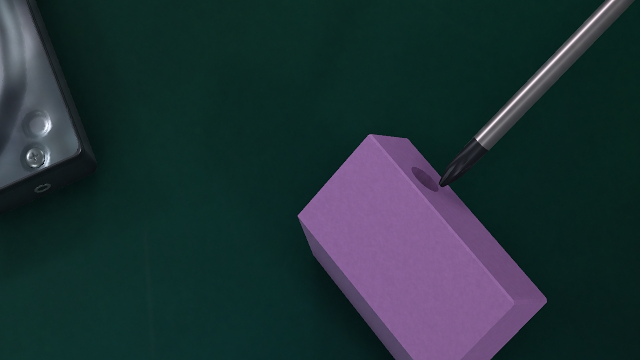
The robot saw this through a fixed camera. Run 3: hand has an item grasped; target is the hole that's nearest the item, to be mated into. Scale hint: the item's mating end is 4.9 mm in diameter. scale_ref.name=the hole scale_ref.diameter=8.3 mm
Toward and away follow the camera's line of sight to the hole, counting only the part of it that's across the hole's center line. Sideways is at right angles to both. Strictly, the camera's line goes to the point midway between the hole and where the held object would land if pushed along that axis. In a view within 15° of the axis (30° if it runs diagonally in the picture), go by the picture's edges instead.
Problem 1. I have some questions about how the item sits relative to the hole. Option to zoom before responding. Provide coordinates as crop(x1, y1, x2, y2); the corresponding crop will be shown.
crop(380, 100, 510, 230)
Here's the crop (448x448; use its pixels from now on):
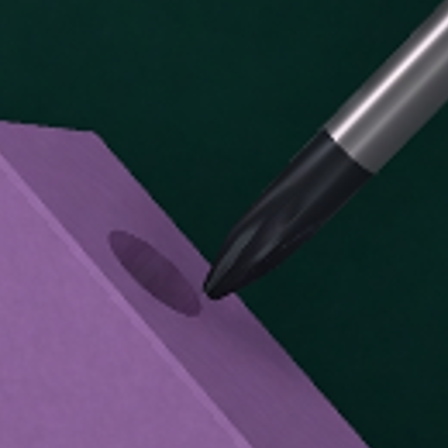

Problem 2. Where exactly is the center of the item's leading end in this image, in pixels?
(208, 295)

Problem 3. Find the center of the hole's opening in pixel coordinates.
(155, 273)

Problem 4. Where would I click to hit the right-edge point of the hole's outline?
(200, 314)

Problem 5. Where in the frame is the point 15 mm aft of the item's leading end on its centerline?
(361, 139)

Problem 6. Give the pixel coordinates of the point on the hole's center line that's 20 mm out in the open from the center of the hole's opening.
(346, 62)

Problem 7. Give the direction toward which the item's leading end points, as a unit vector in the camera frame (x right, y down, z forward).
[-0.67, 0.70, 0.24]

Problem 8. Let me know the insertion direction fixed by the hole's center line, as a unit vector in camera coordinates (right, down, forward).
[-0.62, 0.70, 0.35]

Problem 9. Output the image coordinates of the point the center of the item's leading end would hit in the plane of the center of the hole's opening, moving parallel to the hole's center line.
(200, 303)

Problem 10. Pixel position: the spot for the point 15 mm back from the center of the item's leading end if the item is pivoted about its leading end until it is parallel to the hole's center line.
(352, 138)

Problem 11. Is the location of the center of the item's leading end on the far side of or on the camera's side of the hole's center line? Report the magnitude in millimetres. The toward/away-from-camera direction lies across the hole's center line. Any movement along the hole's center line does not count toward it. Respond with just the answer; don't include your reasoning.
Far side, 1.7 mm

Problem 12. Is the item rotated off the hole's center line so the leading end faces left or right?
Left

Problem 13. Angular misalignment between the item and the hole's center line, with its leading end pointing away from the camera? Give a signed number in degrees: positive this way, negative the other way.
-7

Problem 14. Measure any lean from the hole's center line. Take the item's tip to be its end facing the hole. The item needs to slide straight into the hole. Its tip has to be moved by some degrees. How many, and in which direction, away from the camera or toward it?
7 degrees, away from the camera.
